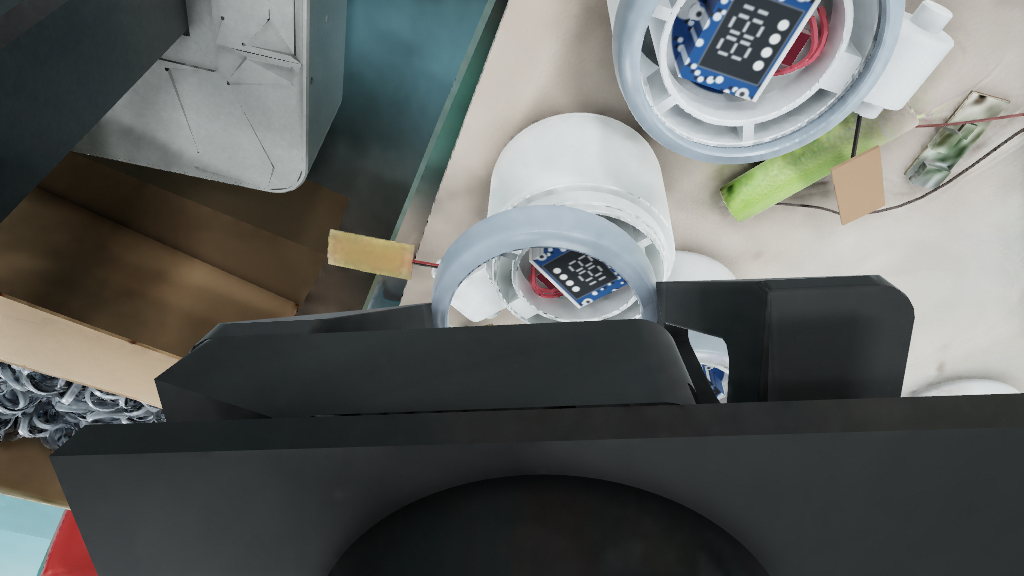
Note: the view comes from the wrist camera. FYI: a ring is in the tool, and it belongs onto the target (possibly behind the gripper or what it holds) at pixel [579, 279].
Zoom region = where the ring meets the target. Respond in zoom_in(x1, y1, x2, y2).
zoom_in(330, 90, 710, 470)
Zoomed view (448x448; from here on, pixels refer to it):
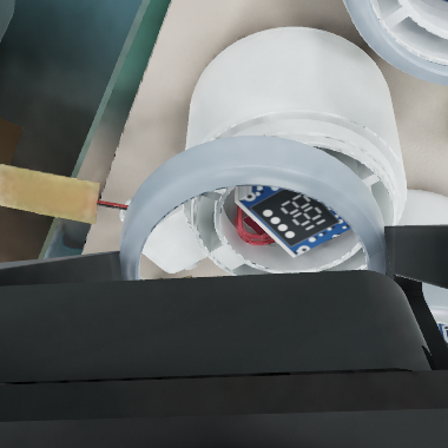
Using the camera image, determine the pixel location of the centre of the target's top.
(293, 223)
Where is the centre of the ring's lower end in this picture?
(252, 250)
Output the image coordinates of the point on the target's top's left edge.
(191, 225)
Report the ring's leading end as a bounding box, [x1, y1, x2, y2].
[121, 134, 385, 345]
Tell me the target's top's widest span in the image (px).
206 px
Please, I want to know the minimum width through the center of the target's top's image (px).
147 px
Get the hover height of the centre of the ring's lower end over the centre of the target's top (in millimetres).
17.8 mm
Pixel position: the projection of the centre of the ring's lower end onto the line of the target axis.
(296, 275)
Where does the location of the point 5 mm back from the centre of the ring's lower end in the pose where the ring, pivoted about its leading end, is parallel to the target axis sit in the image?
(252, 266)
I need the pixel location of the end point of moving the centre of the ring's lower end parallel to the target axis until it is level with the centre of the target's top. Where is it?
(252, 198)
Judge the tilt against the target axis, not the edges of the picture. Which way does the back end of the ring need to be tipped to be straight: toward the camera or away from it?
The back end needs to be tipped away from the camera.
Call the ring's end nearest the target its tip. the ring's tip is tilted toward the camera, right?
no
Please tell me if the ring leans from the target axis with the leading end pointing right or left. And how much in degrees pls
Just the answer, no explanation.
left, 1 degree
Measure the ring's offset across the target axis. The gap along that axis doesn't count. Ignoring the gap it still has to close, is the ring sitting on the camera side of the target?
Yes
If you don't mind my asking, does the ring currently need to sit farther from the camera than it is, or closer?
farther
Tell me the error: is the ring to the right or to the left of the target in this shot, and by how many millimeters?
To the left, 10.0 millimeters
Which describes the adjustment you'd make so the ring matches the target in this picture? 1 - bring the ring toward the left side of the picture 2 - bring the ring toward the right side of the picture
2
